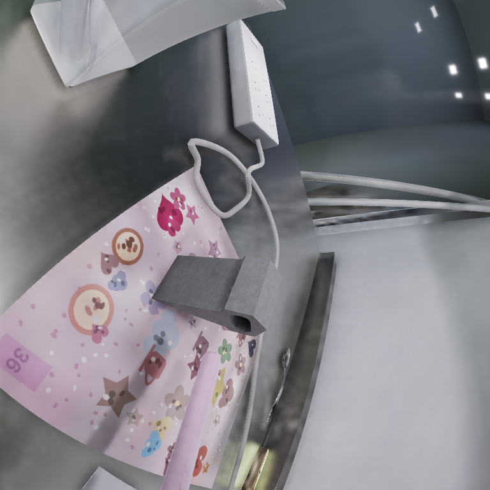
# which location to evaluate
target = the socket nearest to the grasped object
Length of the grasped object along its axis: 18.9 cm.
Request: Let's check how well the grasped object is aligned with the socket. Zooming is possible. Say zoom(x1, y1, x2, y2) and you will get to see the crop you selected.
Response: zoom(120, 300, 310, 490)
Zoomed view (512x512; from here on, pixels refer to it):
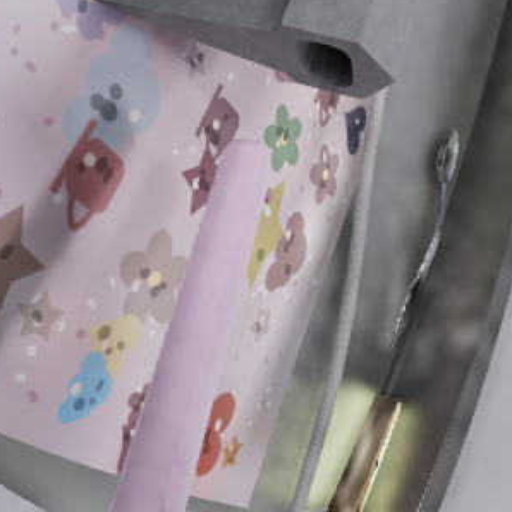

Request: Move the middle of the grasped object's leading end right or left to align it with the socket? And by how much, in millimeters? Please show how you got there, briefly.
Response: Leading end at x=249, y=156, socket at x=324, y=64
Gap along the axis ≈ 23.7 mm
Pushed straight in, it lands at x=290, y=53
Its miss has a component of 36.0 px left
Scale that way ≈ 4.86 px/mm
Offset = 36.0 / 4.86 = 7.4 mm
=> 7.4 mm right

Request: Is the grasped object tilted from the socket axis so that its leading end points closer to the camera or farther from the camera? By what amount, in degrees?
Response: 19° farther

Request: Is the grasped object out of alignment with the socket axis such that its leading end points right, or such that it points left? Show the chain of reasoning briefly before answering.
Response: Leading end at x=249, y=156
50 mm back along its center line: x=177, y=398
If it were straight, that would be at x=154, y=395
The difference has a component of 24.6 px right
At about 6.31 px/mm, that's 24.6 / 6.31 = 3.9 mm
Its back end leans asin(3.9 / 50) = 4° that way, so its leading end points left
=> left
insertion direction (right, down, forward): [0.29, -0.69, 0.67]
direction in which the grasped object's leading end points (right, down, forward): [0.14, -0.46, 0.88]
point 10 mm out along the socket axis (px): x=309, y=107
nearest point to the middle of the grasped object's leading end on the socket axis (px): x=286, y=169
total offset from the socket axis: 7.4 mm
